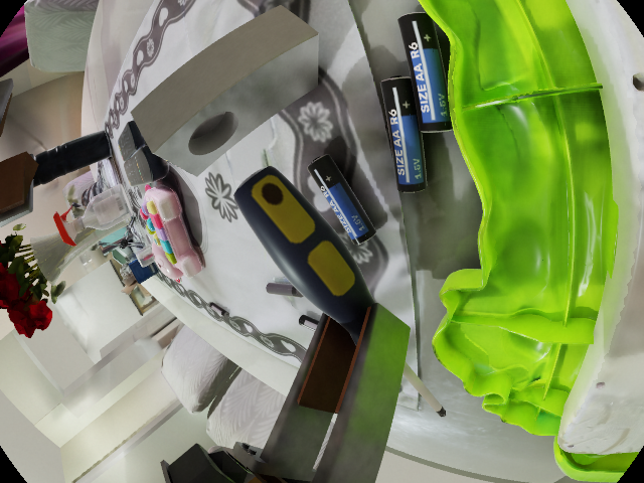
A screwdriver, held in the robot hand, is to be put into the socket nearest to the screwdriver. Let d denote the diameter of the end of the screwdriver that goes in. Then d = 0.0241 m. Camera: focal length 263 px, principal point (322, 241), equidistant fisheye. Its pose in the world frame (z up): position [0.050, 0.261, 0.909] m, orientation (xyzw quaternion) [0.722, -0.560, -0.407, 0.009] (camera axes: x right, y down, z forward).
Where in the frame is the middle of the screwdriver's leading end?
(250, 177)
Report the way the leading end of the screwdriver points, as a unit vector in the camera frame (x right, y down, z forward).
[-0.60, -0.77, -0.24]
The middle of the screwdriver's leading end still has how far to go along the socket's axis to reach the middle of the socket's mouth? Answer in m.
0.0239 m
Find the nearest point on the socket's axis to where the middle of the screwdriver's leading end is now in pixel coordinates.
(244, 174)
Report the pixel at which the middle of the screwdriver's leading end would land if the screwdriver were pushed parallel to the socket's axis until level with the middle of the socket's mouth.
(220, 139)
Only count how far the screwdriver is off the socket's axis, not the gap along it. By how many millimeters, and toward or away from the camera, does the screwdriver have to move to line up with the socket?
6.8 mm toward the camera.
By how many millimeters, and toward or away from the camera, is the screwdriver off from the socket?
6.8 mm away from the camera.
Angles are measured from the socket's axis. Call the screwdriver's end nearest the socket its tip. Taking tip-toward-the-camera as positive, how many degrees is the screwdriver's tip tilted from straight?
13 degrees
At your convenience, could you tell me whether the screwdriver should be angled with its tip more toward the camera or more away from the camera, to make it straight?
Away
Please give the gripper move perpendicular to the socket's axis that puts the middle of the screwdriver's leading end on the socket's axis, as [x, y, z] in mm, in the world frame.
[3.8, -2.9, 4.9]
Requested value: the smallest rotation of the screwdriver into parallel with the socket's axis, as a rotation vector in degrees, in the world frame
[-6, 5, 10]
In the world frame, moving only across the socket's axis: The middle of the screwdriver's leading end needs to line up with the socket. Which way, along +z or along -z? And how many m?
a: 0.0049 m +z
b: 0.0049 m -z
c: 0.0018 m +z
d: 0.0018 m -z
a
